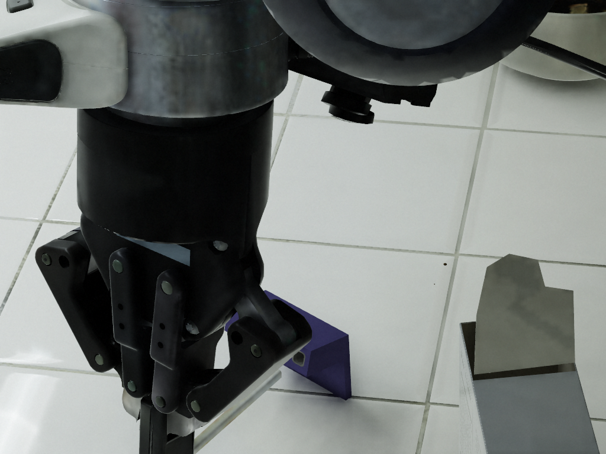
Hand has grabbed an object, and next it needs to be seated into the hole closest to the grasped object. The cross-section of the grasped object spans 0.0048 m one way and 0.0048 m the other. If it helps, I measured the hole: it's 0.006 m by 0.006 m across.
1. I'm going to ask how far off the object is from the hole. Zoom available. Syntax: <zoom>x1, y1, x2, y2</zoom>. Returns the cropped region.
<zoom>230, 320, 330, 420</zoom>
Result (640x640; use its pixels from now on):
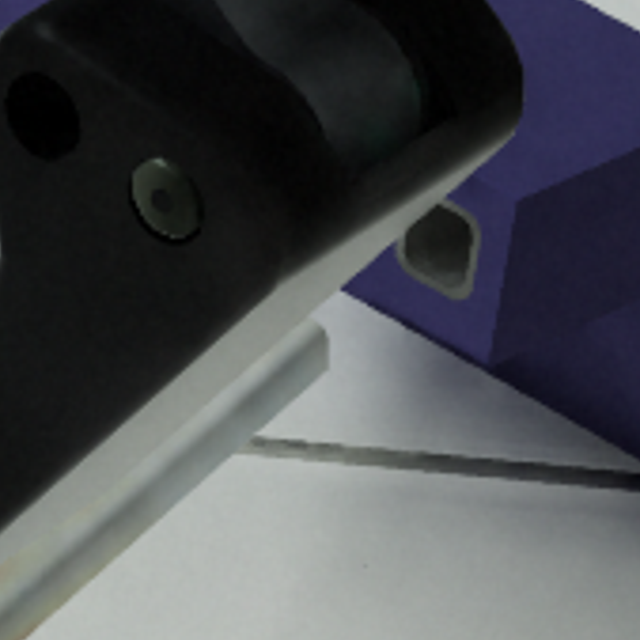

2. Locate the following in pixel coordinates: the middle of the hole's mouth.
x=437, y=242

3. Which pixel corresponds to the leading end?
x=301, y=338

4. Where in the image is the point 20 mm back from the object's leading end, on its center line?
x=126, y=495

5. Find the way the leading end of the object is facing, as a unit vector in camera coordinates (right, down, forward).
[0.60, -0.50, 0.63]

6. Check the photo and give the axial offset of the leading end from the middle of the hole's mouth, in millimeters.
16

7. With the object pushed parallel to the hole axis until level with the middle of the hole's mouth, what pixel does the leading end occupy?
x=450, y=273

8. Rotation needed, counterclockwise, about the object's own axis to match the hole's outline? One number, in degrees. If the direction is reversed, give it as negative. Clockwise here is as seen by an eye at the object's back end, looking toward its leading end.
0

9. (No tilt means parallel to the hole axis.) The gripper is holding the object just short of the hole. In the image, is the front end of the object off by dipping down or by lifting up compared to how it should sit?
up

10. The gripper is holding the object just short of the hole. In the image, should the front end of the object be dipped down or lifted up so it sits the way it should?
down

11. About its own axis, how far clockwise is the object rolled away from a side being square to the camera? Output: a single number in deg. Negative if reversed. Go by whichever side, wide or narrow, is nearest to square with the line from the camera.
-35

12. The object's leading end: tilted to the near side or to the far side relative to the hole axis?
Near side

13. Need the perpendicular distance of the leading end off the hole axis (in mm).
2
